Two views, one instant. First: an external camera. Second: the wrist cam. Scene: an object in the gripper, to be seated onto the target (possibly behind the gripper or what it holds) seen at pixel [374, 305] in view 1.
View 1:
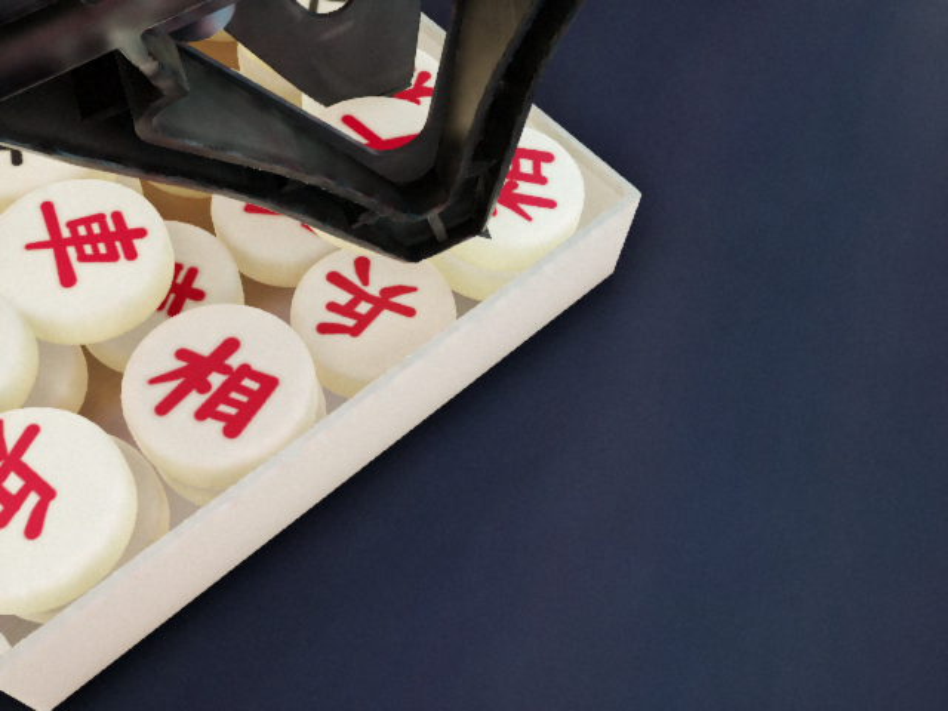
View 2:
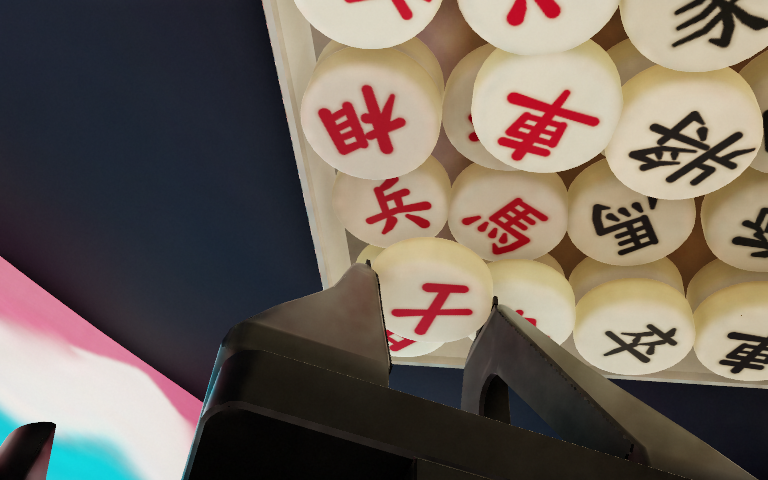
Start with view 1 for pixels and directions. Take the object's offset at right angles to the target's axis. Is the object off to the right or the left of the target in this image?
The right

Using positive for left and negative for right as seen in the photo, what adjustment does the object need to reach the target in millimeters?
+0.7 mm

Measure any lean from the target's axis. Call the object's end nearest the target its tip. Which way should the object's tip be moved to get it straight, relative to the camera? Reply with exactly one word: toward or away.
away

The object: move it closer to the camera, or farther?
Closer

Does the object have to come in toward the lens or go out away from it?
in
